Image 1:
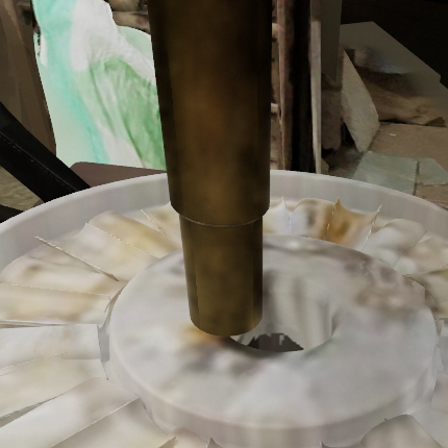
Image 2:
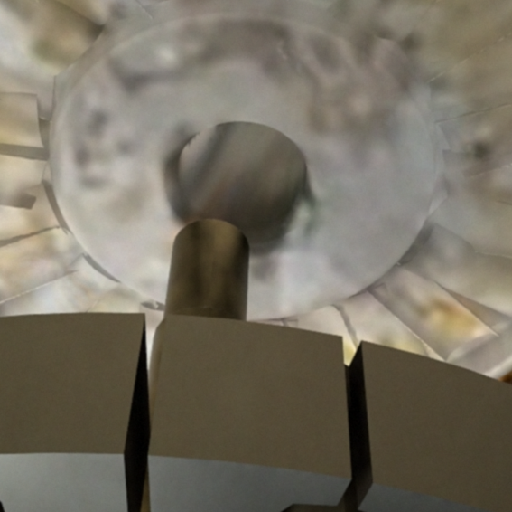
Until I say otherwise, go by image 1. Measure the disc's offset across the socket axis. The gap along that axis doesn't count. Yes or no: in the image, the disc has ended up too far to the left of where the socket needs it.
Yes
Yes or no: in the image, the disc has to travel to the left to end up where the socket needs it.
No
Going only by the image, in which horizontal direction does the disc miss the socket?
Leftward
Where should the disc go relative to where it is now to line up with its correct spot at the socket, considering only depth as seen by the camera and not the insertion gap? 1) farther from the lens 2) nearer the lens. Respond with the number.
1
